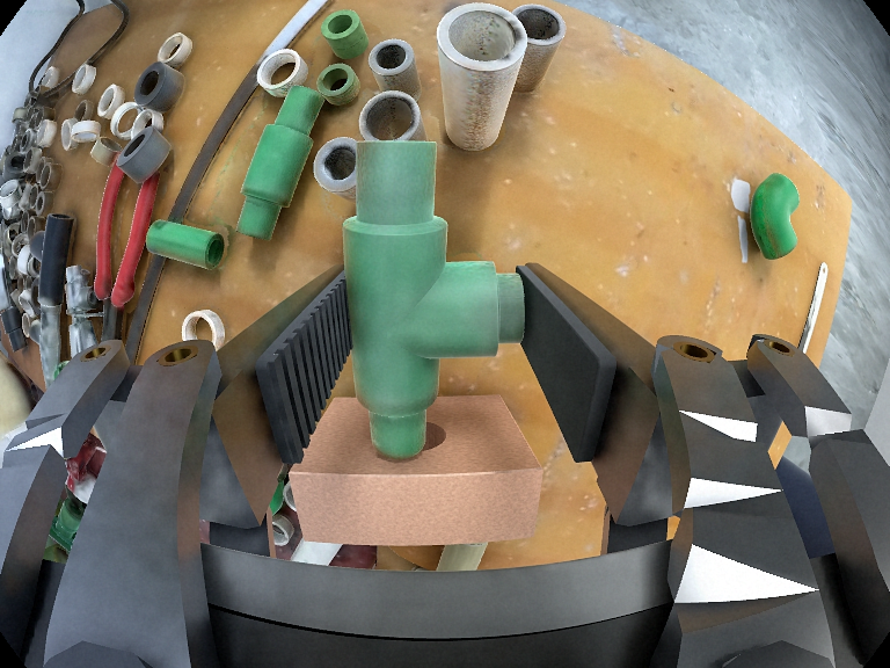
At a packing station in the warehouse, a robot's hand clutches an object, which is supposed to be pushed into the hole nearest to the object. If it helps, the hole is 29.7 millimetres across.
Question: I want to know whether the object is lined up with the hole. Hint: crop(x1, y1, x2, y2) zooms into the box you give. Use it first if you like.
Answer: crop(250, 150, 650, 550)
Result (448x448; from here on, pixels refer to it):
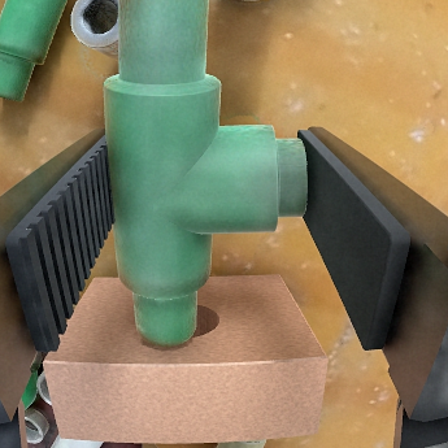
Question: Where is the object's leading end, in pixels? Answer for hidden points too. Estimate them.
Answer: [166, 325]
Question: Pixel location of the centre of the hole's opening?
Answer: [179, 319]
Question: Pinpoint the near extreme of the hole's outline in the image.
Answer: [180, 339]
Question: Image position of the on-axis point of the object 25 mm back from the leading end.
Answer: [163, 266]
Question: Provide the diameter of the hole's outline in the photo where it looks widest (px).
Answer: 81
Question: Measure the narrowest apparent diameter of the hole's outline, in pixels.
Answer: 36
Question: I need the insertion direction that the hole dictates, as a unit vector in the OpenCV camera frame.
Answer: [0.00, 0.98, 0.19]
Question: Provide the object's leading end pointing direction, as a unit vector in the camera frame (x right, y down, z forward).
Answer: [-0.04, 0.86, 0.50]
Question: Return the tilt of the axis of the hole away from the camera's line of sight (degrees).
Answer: 64
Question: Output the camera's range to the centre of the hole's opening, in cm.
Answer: 15.4 cm
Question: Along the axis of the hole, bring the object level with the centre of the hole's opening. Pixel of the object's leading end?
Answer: [167, 339]
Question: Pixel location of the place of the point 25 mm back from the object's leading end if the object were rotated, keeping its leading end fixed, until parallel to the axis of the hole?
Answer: [162, 253]
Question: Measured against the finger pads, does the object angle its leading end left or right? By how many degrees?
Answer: 2° left
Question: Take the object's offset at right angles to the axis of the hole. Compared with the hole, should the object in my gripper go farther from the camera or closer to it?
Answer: It should go farther from the camera.
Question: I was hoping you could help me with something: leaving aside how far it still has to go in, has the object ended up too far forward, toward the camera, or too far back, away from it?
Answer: forward
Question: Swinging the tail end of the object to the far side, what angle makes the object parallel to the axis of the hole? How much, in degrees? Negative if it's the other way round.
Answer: 20
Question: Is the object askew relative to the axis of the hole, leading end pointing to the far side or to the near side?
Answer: far side
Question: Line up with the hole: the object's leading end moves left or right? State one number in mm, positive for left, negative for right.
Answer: -4.6
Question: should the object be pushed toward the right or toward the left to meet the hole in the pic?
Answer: toward the right
